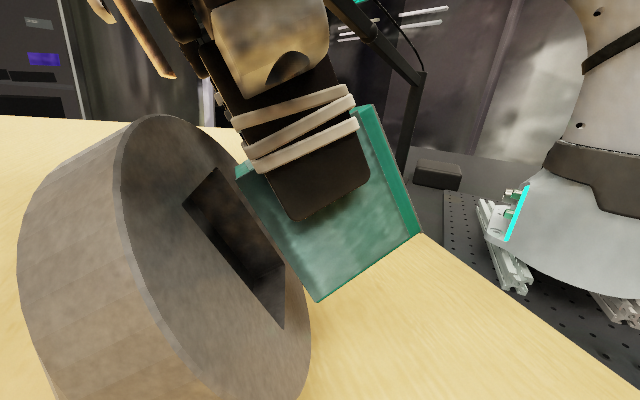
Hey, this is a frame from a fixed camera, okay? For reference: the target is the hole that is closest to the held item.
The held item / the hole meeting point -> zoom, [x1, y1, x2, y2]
[130, 50, 480, 400]
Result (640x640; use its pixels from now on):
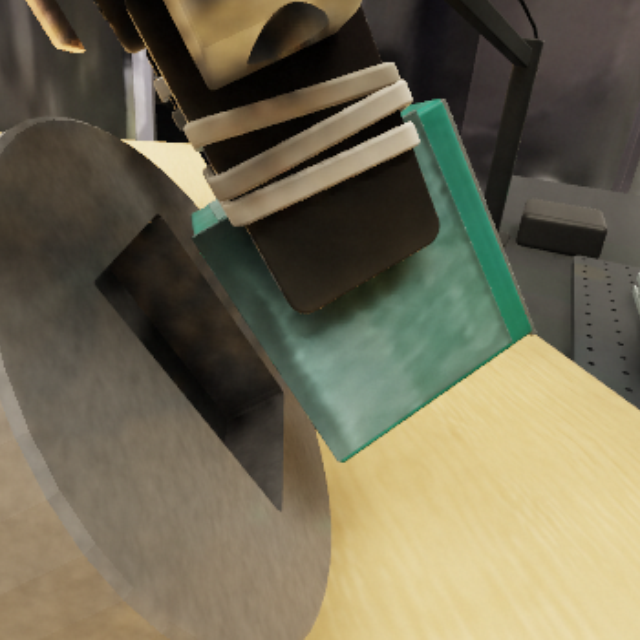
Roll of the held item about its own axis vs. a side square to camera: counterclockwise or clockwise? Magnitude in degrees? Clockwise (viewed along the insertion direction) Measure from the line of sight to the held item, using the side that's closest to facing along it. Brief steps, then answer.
Across its leading end, its midline runs from [188, 223] to [318, 423]
Square to the camera, that would run from [192, 225] to [326, 440]
So it's rolled about 21° counterclockwise
Answer: Counterclockwise, 21 degrees
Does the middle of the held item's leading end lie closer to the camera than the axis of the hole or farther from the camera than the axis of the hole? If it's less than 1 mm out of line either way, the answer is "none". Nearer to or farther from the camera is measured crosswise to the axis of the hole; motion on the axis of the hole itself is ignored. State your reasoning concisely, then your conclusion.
Leading end at [259, 332], hole at [216, 353]
Gap along the axis ≈ 7.7 mm
Pushed straight in, it lands at [216, 354]
Its miss has a component of 0.3 px closer to the camera
Scale that way ≈ 2.51 px/mm
Offset = 0.3 / 2.51 = 0.1 mm
Answer: none
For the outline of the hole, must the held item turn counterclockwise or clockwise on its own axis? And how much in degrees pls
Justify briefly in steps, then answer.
Across its leading end, its midline runs from [188, 223] to [318, 423]
Matched to the hole, that would run from [188, 224] to [316, 421]
So it's rolled about 2° clockwise
Answer: Counterclockwise, 2 degrees
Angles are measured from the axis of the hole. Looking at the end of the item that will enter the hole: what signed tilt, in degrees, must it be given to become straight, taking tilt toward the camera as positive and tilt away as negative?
-14°
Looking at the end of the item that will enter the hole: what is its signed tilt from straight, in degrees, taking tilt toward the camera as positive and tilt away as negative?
14°
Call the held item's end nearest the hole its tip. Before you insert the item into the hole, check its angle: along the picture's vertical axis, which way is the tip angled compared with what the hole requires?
Down
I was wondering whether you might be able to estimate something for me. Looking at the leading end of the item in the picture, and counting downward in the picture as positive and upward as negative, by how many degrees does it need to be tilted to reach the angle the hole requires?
-5°
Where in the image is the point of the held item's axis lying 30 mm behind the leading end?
[415, 235]
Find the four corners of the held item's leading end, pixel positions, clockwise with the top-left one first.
[186, 213], [300, 389], [342, 469], [190, 238]
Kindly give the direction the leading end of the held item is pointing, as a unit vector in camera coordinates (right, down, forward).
[-0.84, 0.52, -0.17]
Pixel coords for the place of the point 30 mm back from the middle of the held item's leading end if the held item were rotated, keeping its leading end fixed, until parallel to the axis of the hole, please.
[432, 246]
